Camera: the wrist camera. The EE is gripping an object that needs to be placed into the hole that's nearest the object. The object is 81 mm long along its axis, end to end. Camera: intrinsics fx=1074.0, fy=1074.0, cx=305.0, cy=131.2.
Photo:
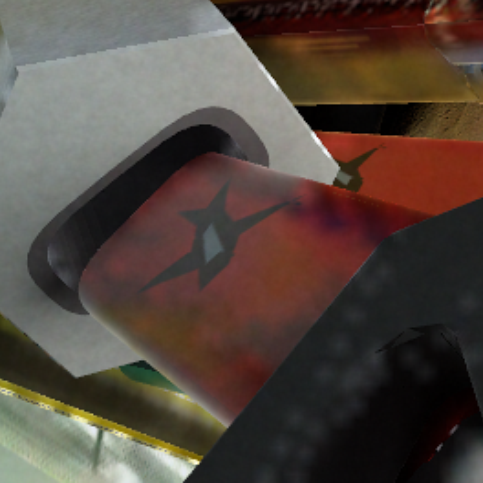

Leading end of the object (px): [160, 237]
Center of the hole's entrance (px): [151, 213]
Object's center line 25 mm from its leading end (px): [255, 285]
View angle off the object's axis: 24°
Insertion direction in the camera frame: [-0.35, -0.41, 0.84]
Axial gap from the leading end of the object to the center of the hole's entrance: 6 mm
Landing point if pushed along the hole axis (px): [149, 213]
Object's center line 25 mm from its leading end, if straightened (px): [222, 366]

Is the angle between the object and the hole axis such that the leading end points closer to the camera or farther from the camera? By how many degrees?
14° farther

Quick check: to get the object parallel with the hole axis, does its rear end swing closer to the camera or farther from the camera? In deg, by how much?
14° farther

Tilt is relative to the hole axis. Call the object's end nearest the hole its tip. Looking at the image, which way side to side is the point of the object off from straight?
Left

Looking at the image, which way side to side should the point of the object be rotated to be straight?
Right
